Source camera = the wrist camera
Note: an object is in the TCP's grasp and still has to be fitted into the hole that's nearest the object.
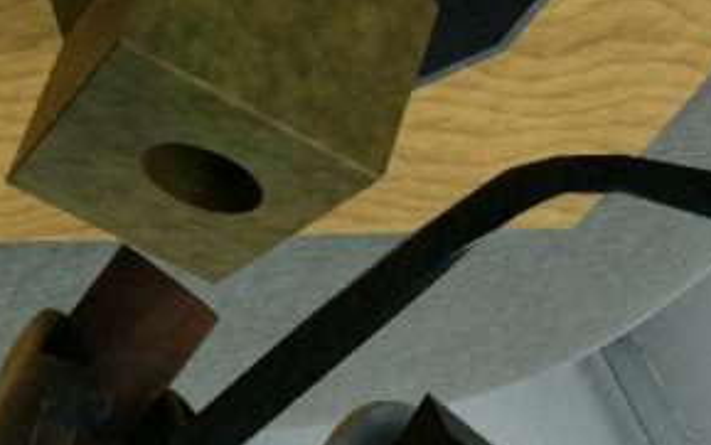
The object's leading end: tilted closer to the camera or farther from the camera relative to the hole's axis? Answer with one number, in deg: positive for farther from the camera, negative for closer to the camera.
-20
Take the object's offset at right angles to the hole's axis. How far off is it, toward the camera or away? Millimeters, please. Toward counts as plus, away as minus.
+5.3 mm
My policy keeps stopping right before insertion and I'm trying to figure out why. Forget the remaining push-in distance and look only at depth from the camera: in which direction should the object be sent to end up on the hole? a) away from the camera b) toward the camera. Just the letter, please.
a
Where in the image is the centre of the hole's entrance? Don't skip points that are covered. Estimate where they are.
[201, 179]
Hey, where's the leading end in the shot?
[172, 280]
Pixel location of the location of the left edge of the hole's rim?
[141, 157]
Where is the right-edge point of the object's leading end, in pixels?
[222, 318]
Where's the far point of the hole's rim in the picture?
[192, 205]
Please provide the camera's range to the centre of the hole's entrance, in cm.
17.9 cm
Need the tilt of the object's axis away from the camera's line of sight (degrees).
88
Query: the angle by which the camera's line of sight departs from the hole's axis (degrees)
64
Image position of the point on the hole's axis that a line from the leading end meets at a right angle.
[159, 293]
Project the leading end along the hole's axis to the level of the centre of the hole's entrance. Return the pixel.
[215, 164]
